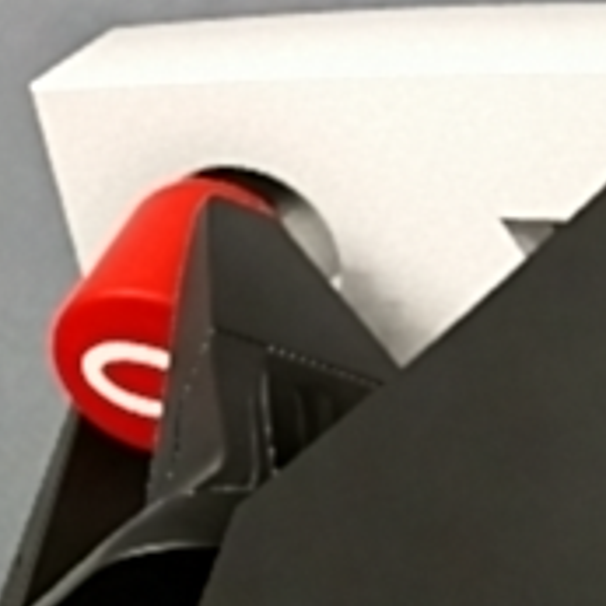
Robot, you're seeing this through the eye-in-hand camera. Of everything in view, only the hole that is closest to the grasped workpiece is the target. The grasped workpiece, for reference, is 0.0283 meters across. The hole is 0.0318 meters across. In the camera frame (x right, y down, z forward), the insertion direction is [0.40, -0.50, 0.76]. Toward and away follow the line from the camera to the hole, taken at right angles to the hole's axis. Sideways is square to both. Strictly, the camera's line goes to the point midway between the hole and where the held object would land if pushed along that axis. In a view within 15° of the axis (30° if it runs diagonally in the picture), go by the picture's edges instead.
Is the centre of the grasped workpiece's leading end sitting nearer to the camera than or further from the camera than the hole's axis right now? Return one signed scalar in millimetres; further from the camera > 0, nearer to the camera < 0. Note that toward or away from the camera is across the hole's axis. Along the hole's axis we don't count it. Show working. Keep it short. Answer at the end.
Leading end at [214, 258], hole at [243, 256]
Gap along the axis ≈ 6.8 mm
Pushed straight in, it lands at [230, 236]
Its miss has a component of 8.8 px nearer to the camera
Scale that way ≈ 5.1 px/mm
Offset = 8.8 / 5.1 = 1.7 mm
Final answer: -1.7

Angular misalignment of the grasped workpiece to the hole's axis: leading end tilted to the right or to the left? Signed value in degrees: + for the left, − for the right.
5

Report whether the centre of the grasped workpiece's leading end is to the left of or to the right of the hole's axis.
left

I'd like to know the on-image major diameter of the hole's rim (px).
203 px

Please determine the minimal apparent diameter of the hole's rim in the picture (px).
161 px

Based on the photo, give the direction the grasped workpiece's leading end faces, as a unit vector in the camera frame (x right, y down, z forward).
[0.33, -0.57, 0.75]

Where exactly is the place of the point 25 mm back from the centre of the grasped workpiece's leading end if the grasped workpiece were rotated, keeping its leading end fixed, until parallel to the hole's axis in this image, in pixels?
[142, 352]

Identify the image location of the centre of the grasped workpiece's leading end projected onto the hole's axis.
[227, 279]
